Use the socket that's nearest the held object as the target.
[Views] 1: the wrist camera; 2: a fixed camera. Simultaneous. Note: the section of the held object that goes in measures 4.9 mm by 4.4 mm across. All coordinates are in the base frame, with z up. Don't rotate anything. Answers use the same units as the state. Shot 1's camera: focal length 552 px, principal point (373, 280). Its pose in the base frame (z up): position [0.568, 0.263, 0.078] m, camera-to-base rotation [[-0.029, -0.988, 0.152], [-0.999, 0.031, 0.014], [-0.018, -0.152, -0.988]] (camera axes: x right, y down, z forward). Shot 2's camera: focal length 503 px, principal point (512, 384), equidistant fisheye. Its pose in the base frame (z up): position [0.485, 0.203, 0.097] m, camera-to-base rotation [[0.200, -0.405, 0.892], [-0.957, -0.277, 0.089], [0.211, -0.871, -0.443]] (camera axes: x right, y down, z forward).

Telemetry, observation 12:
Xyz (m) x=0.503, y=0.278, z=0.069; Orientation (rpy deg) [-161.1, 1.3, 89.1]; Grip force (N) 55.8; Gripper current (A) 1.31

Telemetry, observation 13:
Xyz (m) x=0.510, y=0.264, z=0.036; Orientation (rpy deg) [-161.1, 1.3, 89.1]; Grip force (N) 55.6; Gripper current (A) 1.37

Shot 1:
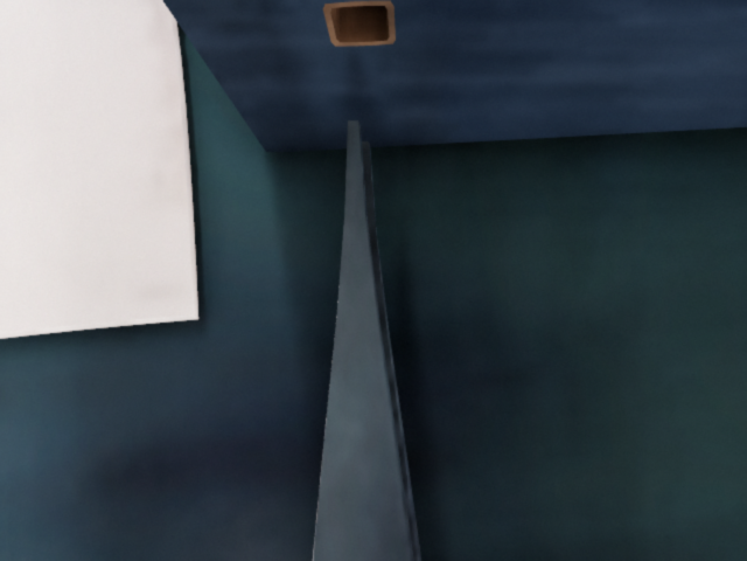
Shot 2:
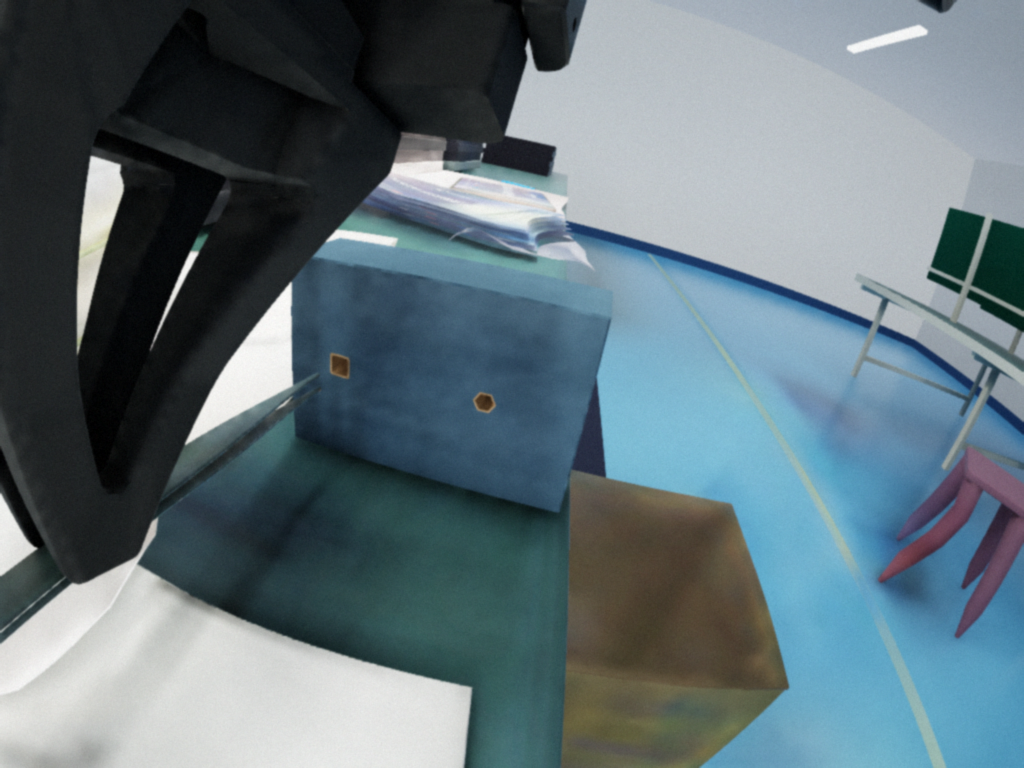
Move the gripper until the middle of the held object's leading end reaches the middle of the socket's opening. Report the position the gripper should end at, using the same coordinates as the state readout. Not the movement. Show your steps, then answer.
Now at x=0.510, y=0.264, z=0.036
Move by x=0.011, y=0.000, z=0.000
x: 0.510 + 0.011 = 0.521
y: 0.264 + 0.000 = 0.264
z: 0.036 + 0.000 = 0.036
Answer: x=0.521, y=0.264, z=0.036
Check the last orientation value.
[-161.1, 1.3, 89.1]
